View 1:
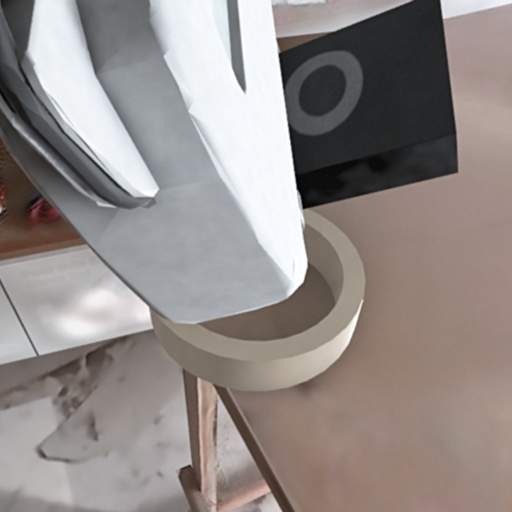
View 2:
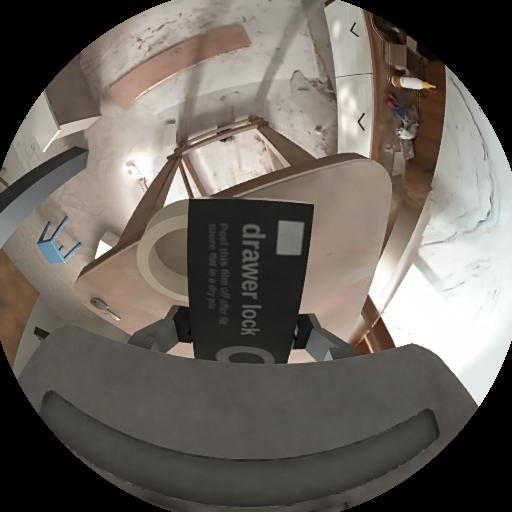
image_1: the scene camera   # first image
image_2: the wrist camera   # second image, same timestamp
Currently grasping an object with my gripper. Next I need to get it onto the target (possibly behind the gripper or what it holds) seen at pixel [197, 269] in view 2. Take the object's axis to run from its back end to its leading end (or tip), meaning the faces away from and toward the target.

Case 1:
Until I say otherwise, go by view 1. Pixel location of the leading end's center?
[276, 157]
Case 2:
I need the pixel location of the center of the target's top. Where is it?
[255, 269]
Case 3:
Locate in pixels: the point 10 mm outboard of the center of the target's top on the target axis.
[256, 252]
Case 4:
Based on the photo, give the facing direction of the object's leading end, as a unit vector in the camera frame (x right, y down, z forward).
[0.32, 0.40, 0.86]
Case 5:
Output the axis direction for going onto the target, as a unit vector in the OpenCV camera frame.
[-0.05, 0.60, 0.80]
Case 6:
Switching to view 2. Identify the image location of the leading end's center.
[240, 314]
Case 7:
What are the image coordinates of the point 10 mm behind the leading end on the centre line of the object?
[239, 324]
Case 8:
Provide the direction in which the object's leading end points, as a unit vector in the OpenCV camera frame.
[-0.03, -0.35, 0.94]
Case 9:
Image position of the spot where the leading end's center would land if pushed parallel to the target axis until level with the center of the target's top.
[234, 274]
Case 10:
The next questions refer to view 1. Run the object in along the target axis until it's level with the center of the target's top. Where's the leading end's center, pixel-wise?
[271, 223]
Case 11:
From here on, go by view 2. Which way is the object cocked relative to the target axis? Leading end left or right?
right
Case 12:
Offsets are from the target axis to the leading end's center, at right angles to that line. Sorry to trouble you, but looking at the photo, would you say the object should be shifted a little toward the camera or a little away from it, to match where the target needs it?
toward
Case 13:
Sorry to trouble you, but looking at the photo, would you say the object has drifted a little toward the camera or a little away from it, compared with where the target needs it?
away
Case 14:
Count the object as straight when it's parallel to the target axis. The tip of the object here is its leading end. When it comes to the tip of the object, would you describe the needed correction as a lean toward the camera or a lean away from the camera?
Toward
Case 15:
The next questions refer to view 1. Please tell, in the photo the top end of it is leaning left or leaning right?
left
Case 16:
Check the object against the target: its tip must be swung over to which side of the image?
Left
